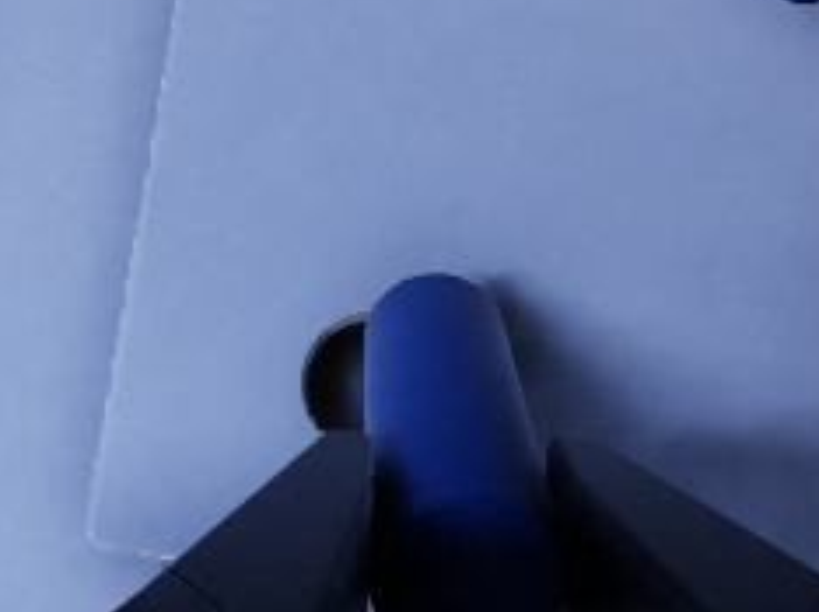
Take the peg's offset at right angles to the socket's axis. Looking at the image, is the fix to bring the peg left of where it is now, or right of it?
The fix is to bring it left.
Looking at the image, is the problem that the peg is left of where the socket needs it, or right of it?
It's right of it.
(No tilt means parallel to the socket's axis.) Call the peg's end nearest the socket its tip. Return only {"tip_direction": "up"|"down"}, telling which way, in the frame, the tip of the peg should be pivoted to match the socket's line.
{"tip_direction": "down"}
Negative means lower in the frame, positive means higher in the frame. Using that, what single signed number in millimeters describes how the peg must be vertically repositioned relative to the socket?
-5.1 mm
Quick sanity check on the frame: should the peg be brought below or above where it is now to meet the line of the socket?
Below
